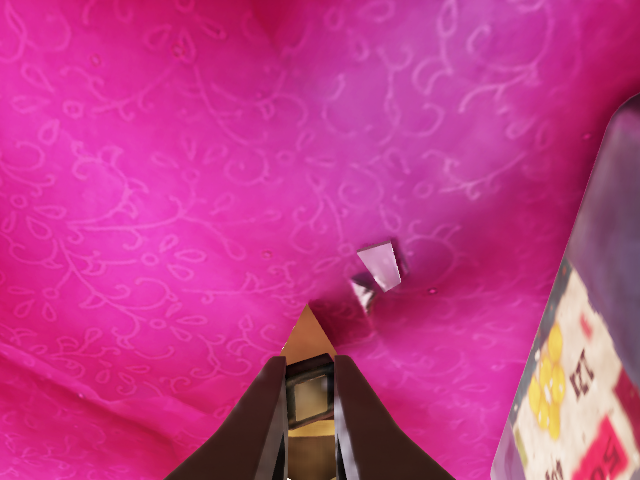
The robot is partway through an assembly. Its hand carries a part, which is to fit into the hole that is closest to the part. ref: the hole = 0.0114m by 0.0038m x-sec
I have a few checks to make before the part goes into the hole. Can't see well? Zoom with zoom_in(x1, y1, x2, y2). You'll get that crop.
zoom_in(240, 350, 360, 470)
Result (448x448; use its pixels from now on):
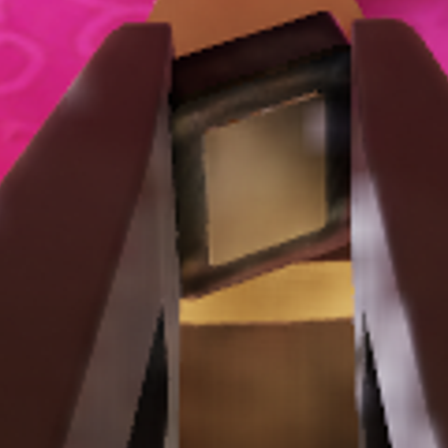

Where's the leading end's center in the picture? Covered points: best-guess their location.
(259, 257)

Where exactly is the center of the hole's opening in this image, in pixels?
(263, 292)

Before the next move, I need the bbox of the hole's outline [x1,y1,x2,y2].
[162, 261, 365, 322]

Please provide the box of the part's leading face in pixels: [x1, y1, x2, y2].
[160, 207, 356, 309]

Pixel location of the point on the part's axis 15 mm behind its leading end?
(252, 65)

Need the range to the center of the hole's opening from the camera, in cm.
12.7 cm

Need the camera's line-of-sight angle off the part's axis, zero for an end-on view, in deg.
40 deg

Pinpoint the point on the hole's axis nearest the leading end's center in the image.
(263, 267)

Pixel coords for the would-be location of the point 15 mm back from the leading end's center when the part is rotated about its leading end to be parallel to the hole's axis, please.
(254, 70)

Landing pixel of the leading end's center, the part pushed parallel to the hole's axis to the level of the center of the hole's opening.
(259, 282)

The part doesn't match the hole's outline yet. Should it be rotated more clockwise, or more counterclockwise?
It should be rotated more clockwise.

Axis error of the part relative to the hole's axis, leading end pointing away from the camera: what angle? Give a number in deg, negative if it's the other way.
-1

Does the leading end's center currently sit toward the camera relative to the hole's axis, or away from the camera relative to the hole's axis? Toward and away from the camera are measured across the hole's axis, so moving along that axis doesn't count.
Away

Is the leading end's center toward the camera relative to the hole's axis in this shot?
No

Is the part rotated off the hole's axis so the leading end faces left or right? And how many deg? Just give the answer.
0 deg

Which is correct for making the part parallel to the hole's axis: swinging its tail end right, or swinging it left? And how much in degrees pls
0 deg

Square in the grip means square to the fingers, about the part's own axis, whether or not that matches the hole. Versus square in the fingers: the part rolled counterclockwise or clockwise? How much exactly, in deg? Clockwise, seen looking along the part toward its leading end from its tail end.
Counterclockwise, 23 deg

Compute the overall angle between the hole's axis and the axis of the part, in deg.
1 deg
